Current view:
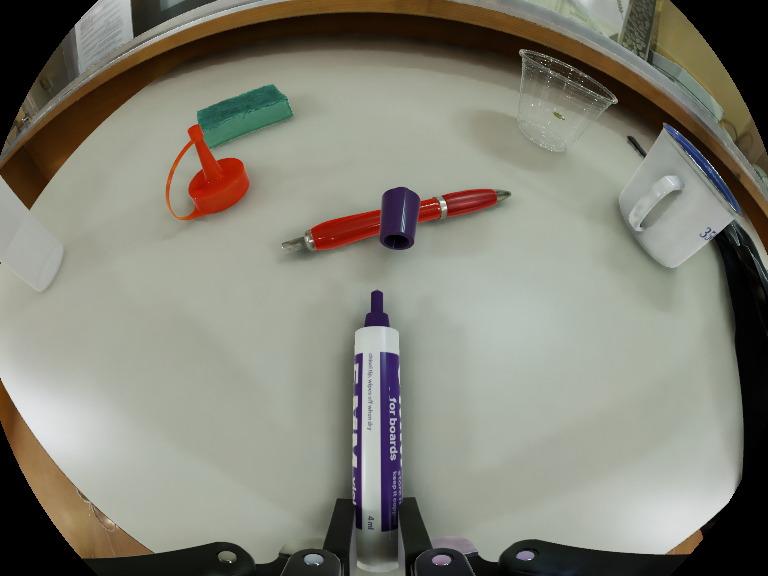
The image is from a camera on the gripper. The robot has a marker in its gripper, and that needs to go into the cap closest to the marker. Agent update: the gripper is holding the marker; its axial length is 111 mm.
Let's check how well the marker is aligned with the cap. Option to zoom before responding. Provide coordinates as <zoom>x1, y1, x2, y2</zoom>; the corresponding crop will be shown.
<zoom>310, 230, 460, 380</zoom>
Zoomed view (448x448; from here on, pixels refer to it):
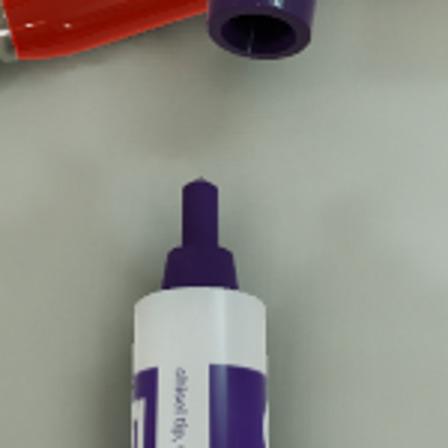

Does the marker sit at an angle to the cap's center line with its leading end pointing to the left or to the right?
left

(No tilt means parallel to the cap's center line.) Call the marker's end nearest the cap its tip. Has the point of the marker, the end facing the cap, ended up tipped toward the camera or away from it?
Away from it

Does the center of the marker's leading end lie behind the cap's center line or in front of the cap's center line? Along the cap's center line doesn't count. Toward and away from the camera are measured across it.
behind

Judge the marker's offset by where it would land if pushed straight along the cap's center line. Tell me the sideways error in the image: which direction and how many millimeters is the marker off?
Left, 5.8 mm

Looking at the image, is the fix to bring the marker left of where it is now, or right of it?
The fix is to bring it right.

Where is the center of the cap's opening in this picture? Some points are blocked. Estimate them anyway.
(258, 34)

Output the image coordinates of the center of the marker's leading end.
(200, 176)

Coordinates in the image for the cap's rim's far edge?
(255, 53)

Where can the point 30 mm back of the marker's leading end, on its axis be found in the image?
(199, 388)

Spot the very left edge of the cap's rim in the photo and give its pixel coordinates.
(220, 30)

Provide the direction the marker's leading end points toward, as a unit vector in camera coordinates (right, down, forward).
[-0.01, -0.89, 0.46]

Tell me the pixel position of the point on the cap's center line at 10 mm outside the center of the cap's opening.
(252, 94)

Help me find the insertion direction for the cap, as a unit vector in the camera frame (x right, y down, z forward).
[0.11, -0.92, 0.37]

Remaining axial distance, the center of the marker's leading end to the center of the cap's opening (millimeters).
22.0 mm

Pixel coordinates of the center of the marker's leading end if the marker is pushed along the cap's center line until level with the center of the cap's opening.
(218, 41)
